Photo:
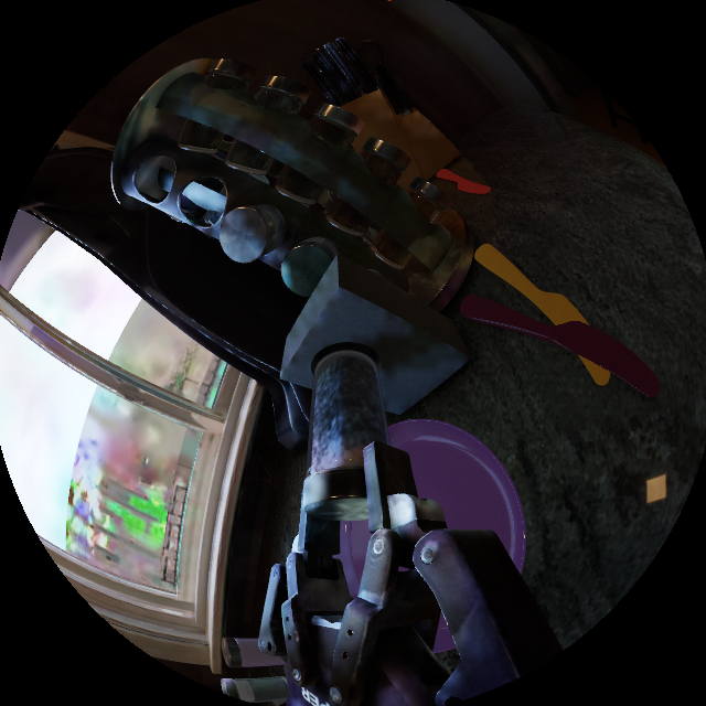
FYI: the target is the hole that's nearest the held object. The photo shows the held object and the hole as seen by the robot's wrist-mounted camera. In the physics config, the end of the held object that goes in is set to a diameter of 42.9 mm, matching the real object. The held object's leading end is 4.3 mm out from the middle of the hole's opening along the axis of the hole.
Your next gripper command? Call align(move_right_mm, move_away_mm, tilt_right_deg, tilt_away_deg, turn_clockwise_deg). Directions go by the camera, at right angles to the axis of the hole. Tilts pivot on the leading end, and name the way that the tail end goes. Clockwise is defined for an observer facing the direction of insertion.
align(0.3, 0.1, 1, 6, 0)
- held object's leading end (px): (346, 372)
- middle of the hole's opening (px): (346, 368)
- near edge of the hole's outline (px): (344, 342)
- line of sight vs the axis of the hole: 49°
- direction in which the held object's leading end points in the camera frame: [-0.05, -0.63, 0.77]
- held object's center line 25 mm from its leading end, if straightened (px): (348, 403)
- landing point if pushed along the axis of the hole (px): (345, 367)
